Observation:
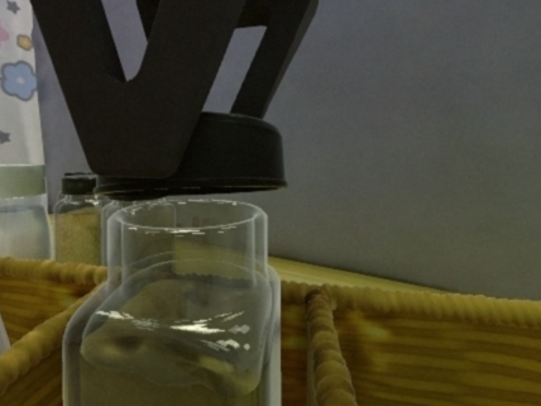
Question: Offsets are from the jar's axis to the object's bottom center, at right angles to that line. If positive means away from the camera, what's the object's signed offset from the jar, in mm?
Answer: -2.5 mm

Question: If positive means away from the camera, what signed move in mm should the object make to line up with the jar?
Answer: +2.5 mm

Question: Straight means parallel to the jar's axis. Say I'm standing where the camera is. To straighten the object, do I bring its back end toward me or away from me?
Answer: Toward

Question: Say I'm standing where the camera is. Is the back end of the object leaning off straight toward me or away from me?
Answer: Away

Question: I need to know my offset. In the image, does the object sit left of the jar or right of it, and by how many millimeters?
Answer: Right of it, 1.1 mm

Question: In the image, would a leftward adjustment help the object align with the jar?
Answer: Yes

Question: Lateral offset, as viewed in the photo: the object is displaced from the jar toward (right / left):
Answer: Right
